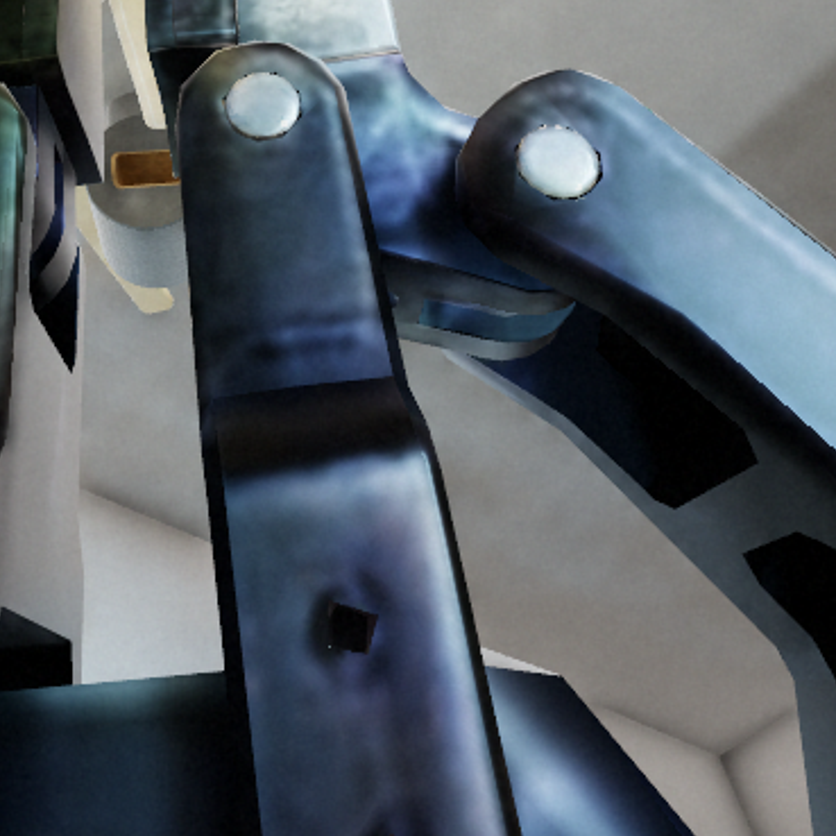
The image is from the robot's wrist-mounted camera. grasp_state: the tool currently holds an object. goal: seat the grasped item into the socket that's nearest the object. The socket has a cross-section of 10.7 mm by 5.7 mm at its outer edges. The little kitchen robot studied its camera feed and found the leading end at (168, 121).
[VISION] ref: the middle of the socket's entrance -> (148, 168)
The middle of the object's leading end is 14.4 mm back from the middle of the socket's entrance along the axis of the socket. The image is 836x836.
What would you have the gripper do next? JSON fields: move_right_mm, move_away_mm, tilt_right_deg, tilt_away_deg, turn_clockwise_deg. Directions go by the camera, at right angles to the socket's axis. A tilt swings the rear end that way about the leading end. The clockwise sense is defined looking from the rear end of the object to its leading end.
{"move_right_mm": -4.1, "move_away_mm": 0.0, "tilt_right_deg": 2, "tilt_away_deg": 0, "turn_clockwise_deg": 0}
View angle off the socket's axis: 27°
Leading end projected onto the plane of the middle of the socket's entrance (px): (172, 165)
